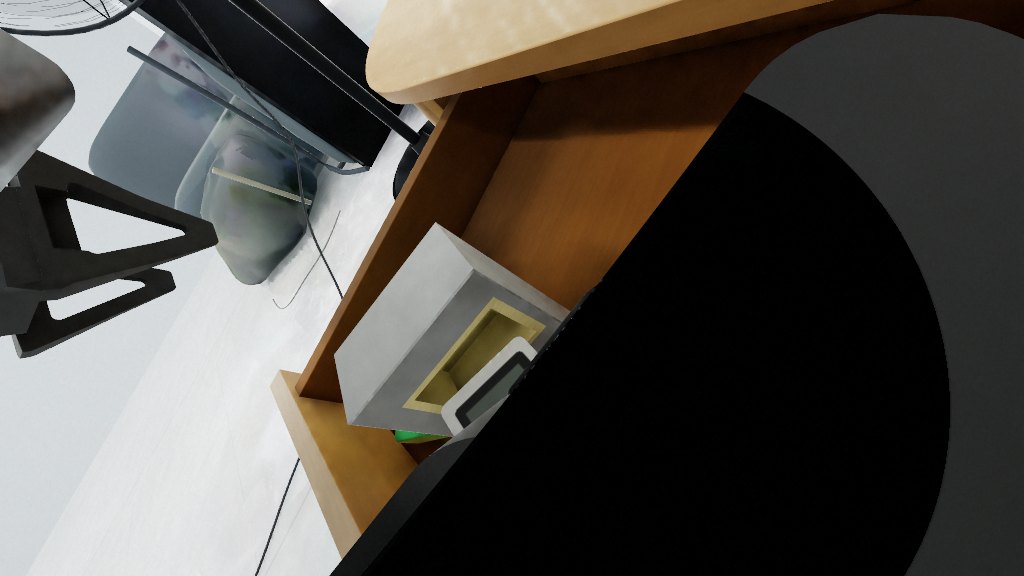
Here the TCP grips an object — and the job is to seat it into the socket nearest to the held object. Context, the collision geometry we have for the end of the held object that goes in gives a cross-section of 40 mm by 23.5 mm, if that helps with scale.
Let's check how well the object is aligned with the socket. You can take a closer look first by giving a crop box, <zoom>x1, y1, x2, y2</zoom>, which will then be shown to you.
<zoom>350, 250, 590, 490</zoom>
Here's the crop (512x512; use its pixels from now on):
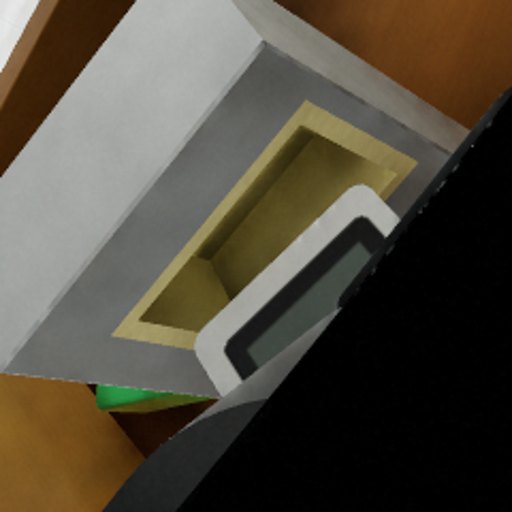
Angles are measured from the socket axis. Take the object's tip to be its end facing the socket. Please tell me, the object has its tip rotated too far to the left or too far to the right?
Too far to the left.
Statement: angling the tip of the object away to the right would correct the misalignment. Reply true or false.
true
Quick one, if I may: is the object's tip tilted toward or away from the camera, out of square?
Toward
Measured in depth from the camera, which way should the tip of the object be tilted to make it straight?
Away from the camera
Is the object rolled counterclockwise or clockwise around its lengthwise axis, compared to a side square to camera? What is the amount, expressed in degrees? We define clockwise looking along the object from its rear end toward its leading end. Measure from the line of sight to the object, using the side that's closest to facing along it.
Counterclockwise, 9°
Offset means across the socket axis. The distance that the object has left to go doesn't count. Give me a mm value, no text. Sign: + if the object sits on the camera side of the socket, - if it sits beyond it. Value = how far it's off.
-8.0
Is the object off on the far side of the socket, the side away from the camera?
Yes
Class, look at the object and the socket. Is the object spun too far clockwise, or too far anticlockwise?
clockwise
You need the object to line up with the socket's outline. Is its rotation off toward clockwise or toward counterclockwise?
It's off toward clockwise.
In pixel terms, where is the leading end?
(304, 278)
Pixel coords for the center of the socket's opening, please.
(273, 244)
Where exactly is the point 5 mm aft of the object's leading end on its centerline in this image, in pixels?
(319, 297)
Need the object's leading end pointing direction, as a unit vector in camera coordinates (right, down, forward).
[-0.58, -0.55, 0.60]
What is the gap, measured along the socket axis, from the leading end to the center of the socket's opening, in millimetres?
4.1 mm
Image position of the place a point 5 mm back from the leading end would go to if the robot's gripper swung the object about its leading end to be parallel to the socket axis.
(316, 298)
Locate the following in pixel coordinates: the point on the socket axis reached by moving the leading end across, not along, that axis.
(283, 260)
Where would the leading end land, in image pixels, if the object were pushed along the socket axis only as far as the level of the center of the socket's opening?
(294, 262)
